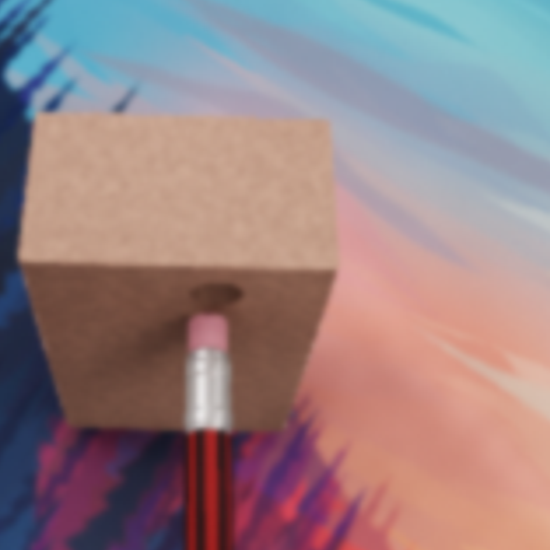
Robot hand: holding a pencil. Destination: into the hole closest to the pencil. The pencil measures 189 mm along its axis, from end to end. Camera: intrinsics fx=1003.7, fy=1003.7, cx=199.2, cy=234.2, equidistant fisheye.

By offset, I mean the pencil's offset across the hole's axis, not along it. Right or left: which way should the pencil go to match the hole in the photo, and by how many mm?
Right, 1.5 mm

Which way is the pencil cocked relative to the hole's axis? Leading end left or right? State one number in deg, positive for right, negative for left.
-0.8

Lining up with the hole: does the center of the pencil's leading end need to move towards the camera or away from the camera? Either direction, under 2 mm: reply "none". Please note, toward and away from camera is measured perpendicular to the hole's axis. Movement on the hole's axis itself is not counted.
Towards
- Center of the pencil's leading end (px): (208, 319)
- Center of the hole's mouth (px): (216, 294)
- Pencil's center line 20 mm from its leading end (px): (208, 424)
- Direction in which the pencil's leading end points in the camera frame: [0.00, -0.88, 0.48]
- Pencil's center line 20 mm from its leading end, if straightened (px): (206, 423)
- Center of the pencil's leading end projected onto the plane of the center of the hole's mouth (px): (208, 314)
